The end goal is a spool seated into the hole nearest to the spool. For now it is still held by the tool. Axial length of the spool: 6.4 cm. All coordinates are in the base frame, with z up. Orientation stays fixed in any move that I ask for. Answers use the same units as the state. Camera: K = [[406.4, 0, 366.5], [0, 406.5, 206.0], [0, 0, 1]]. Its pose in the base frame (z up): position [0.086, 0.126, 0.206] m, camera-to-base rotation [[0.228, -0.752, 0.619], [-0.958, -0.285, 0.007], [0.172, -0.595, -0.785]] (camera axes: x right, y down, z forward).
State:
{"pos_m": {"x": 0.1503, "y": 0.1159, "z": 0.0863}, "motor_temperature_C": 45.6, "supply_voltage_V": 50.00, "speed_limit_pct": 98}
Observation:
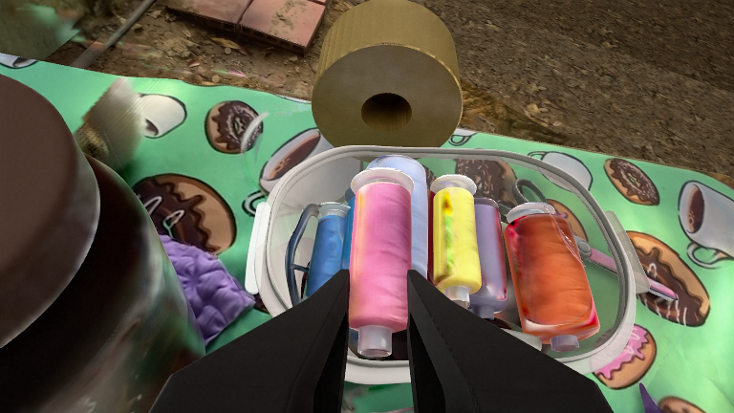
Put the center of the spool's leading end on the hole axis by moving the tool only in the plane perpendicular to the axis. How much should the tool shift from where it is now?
{"x": 0.0007, "y": -0.0037, "z": -0.0165}
